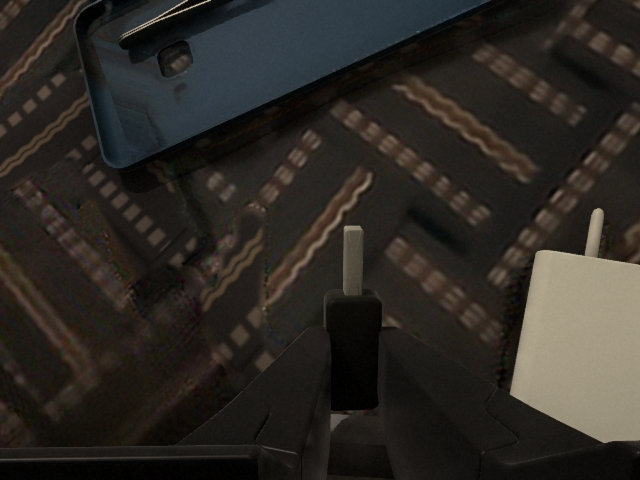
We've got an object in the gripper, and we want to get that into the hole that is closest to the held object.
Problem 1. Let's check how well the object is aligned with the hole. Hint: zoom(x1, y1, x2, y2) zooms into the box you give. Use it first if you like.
zoom(170, 160, 490, 480)
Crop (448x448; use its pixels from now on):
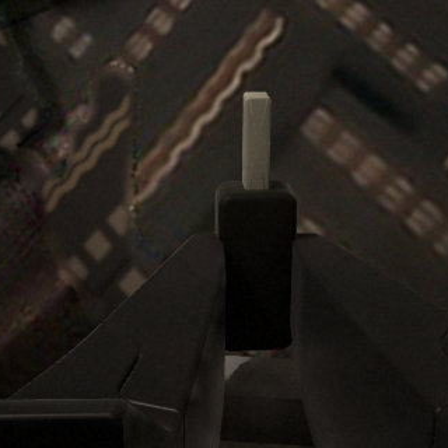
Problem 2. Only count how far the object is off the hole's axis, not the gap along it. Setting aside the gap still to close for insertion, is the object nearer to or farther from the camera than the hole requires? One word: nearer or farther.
farther
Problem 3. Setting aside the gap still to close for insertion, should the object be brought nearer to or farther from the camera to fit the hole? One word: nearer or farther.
nearer
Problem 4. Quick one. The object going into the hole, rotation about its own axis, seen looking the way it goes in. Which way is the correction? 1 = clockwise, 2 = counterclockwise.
1
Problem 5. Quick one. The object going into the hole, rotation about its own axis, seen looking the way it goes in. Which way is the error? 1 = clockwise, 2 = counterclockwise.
2
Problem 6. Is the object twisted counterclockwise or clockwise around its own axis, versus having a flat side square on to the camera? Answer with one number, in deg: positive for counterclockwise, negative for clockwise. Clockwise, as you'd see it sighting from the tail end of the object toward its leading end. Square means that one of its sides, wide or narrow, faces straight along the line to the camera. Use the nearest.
7
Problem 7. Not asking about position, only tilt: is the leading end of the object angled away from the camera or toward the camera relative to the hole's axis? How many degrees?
1° away
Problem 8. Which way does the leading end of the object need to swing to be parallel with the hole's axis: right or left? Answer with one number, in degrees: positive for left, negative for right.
0
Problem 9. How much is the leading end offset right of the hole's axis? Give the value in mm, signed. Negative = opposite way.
-2
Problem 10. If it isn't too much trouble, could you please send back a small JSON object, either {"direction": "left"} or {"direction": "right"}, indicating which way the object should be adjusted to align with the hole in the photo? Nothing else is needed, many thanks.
{"direction": "right"}
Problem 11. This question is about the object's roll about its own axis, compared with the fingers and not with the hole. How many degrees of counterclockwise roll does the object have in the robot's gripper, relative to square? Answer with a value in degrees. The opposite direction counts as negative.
2
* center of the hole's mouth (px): [268, 419]
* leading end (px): [253, 340]
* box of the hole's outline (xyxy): [213, 394, 324, 447]
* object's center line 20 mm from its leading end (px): [255, 212]
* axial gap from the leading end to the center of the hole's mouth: 6 mm
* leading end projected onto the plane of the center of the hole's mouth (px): [252, 378]
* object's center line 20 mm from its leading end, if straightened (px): [256, 212]
